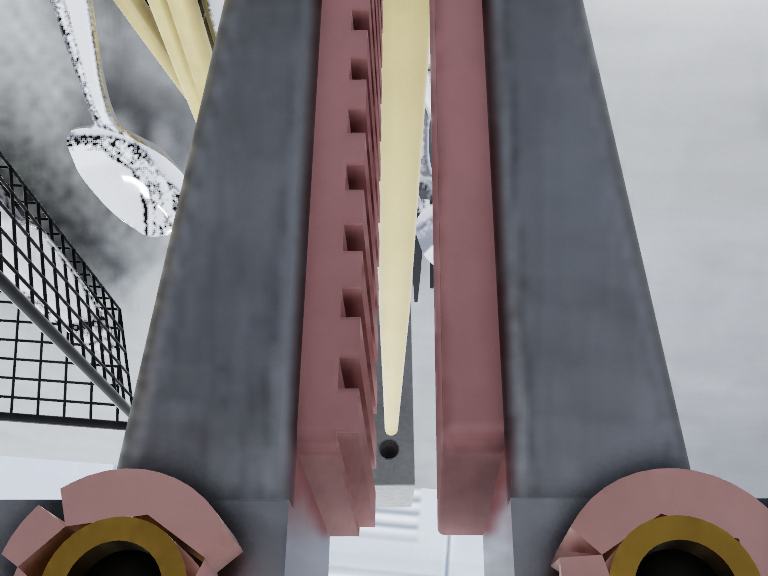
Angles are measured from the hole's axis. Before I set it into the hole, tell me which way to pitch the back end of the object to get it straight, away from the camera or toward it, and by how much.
Away from the camera by 4°
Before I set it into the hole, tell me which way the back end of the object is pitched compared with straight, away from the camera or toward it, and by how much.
Toward the camera by 4°
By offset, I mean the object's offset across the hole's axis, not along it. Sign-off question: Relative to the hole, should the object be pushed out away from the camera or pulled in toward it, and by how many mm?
In toward the camera, 2.4 mm
